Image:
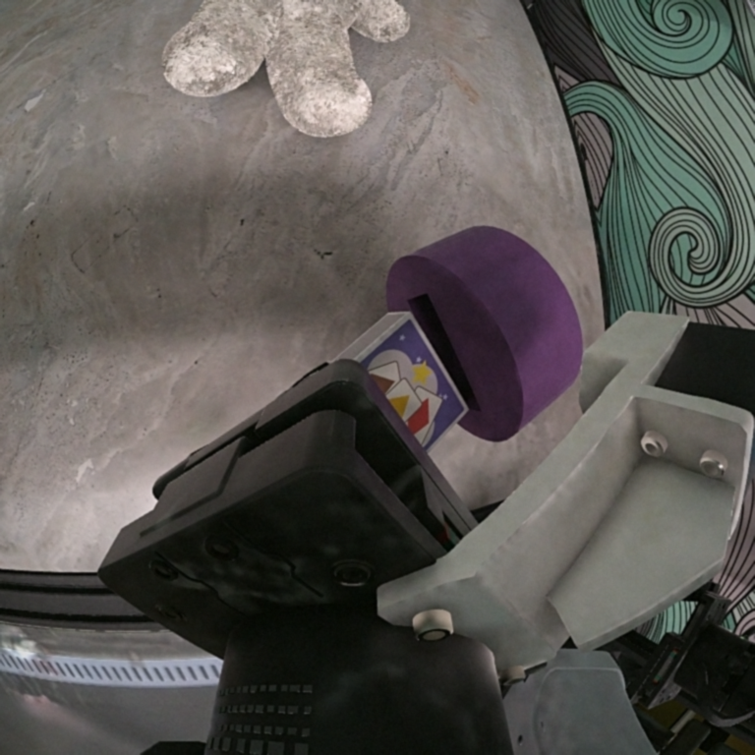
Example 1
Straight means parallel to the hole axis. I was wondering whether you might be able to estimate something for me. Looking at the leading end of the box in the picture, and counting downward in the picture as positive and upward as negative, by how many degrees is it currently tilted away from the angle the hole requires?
-11°
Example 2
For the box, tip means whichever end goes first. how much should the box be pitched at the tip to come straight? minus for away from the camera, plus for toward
+2°
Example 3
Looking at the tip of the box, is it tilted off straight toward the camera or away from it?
Away
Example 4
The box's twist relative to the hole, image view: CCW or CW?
CW
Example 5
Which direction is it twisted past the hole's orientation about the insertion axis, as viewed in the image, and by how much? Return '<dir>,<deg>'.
clockwise,9
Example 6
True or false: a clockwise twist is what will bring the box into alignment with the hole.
False
